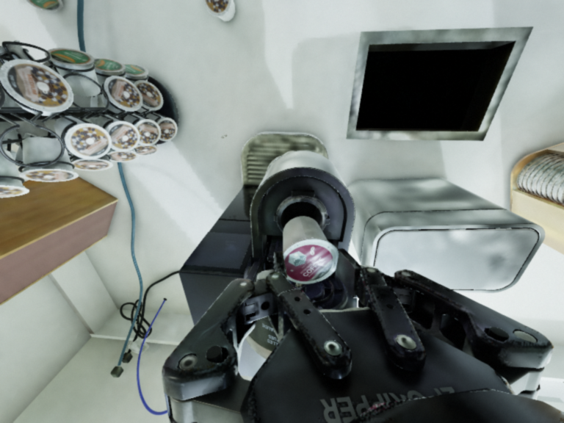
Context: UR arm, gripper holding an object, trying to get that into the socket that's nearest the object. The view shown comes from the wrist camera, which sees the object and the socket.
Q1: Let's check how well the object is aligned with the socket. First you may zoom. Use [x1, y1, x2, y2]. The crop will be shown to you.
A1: [250, 170, 370, 290]
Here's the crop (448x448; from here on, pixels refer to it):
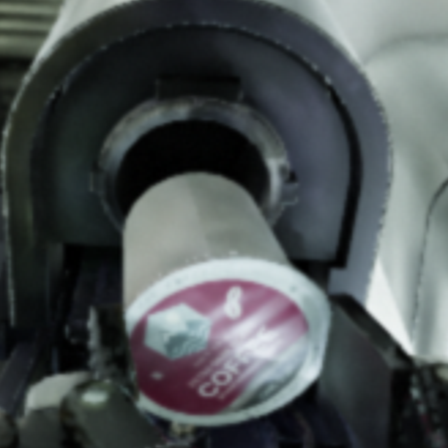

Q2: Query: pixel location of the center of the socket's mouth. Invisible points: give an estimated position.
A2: (192, 188)

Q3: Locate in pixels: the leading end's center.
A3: (191, 229)

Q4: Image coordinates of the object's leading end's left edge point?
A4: (123, 235)

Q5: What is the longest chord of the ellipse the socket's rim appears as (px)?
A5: 153 px

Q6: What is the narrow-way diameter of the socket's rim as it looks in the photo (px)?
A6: 132 px

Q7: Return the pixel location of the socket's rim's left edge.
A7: (115, 188)

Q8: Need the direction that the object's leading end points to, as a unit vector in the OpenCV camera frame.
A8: [-0.08, -0.50, 0.86]

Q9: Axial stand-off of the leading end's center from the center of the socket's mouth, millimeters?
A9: 23 mm

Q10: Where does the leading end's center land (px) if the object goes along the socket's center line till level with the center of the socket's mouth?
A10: (191, 188)

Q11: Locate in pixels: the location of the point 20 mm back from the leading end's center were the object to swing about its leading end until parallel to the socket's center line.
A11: (191, 273)

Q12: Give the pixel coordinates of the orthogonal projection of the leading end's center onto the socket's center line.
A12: (192, 230)

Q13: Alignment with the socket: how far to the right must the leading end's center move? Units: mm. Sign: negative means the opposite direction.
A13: 0

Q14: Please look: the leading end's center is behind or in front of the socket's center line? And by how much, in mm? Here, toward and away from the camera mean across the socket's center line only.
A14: 0 mm

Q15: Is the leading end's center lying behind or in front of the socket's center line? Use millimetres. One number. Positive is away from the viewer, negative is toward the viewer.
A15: 0

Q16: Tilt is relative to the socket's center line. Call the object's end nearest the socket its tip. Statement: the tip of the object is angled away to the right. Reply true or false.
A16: false

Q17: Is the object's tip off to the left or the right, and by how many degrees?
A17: The left, 9°
